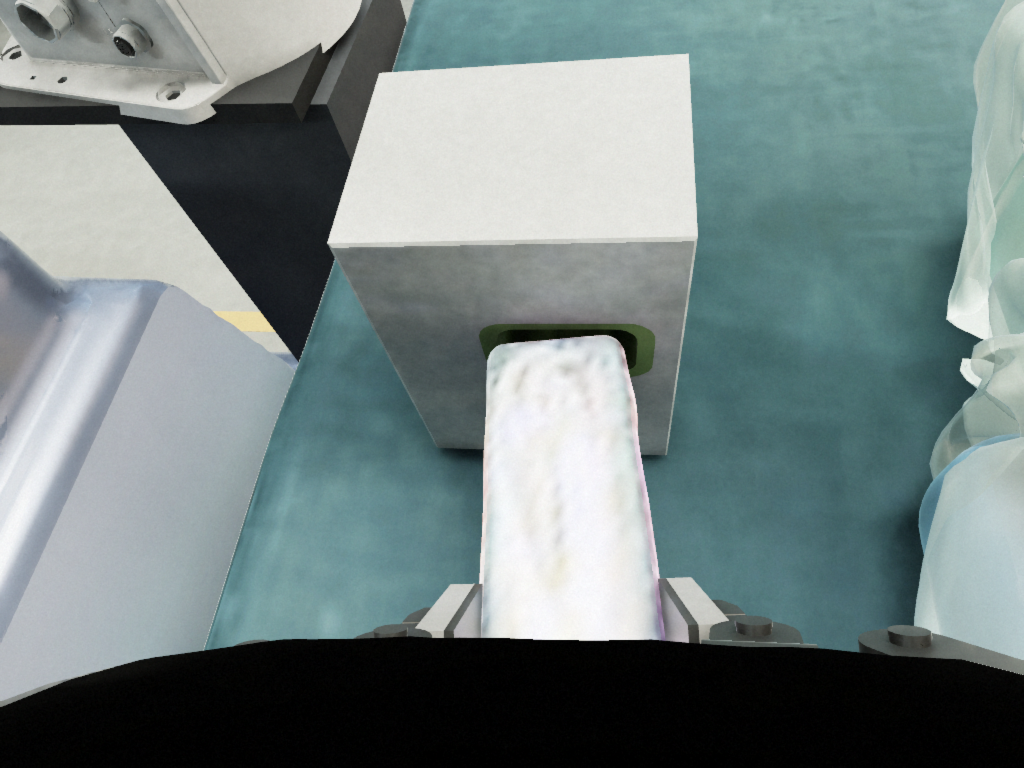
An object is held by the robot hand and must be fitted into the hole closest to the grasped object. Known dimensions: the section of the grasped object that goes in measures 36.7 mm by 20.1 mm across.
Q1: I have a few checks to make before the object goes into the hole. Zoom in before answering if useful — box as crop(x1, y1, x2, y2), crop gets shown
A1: crop(260, 220, 700, 660)
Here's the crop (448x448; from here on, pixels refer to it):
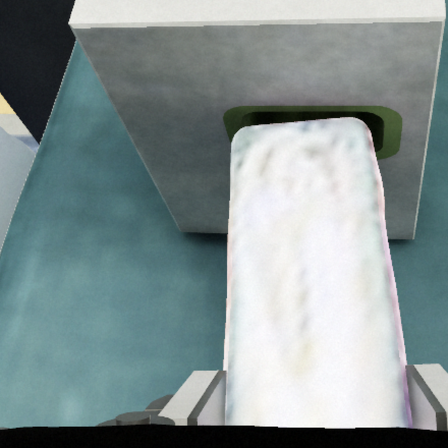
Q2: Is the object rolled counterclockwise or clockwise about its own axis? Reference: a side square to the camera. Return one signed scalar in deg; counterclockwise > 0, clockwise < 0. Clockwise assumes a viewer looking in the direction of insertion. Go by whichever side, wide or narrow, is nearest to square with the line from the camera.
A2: 2
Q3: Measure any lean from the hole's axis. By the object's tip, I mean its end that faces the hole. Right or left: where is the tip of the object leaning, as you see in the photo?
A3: left
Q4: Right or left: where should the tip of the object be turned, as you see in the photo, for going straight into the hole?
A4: right
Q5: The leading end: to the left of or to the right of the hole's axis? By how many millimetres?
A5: left, 3 mm
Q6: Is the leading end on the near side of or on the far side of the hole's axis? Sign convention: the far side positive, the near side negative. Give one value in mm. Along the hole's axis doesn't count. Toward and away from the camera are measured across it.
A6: -5
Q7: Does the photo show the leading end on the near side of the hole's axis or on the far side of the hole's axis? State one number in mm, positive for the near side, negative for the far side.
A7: 5
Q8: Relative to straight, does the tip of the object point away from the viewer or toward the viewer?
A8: away
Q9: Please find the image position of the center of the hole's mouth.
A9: [312, 134]
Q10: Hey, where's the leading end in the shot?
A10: [301, 136]
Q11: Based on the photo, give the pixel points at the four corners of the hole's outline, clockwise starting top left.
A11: [237, 111], [384, 111], [383, 155], [249, 153]
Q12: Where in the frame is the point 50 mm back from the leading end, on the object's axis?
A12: [312, 319]
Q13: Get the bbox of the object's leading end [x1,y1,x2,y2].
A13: [239, 112, 363, 158]
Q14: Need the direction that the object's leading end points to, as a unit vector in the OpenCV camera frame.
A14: [-0.01, -0.82, 0.57]
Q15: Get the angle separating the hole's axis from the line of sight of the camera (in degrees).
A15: 57°
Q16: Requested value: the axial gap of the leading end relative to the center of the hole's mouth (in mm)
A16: 5 mm
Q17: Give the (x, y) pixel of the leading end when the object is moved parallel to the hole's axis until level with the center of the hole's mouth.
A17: [303, 122]
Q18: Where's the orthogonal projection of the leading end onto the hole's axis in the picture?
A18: [311, 148]
